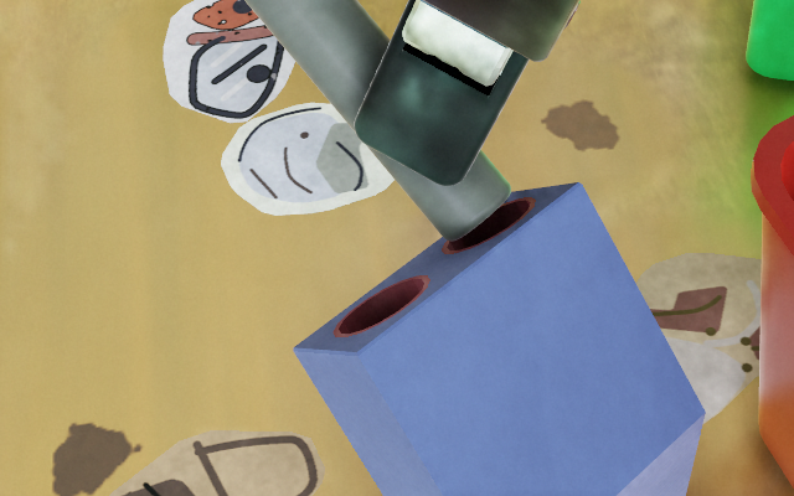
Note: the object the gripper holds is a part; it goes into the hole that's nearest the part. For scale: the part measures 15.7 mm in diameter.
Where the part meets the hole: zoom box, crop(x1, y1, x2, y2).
crop(230, 0, 620, 390)
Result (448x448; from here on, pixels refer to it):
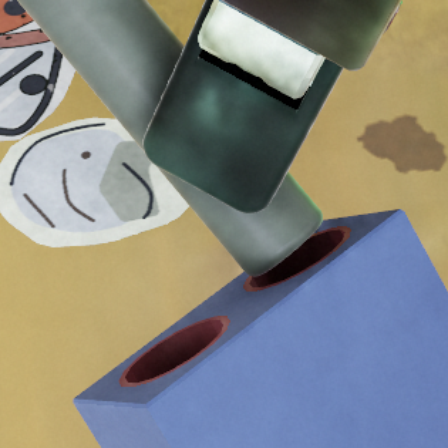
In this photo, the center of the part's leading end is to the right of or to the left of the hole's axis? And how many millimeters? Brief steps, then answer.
Leading end at [289, 250], hole at [296, 258]
Gap along the axis ≈ 1.8 mm
Pushed straight in, it lands at [295, 259]
Its miss has a component of 2.0 px to the left
Scale that way ≈ 6.16 px/mm
Offset = 2.0 / 6.16 = 0.3 mm
Final answer: left, 0.3 mm
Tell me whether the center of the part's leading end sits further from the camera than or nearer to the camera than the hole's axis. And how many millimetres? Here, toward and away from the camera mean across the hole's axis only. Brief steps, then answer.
Leading end at [289, 250], hole at [296, 258]
Gap along the axis ≈ 1.8 mm
Pushed straight in, it lands at [295, 259]
Its miss has a component of 0.3 px nearer to the camera
Scale that way ≈ 1.49 px/mm
Offset = 0.3 / 1.49 = 0.2 mm
Final answer: nearer, 0.2 mm
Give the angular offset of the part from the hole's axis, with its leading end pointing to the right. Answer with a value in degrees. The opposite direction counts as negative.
10
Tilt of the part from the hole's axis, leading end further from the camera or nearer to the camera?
nearer
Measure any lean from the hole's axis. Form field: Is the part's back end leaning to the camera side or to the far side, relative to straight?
The back end leans 8° to the far side.
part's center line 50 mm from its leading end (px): [90, 10]
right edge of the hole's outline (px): [344, 231]
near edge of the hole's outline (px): [303, 270]
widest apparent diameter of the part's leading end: 96 px
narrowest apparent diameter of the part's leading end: 9 px
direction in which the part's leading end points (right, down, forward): [0.64, 0.76, 0.07]
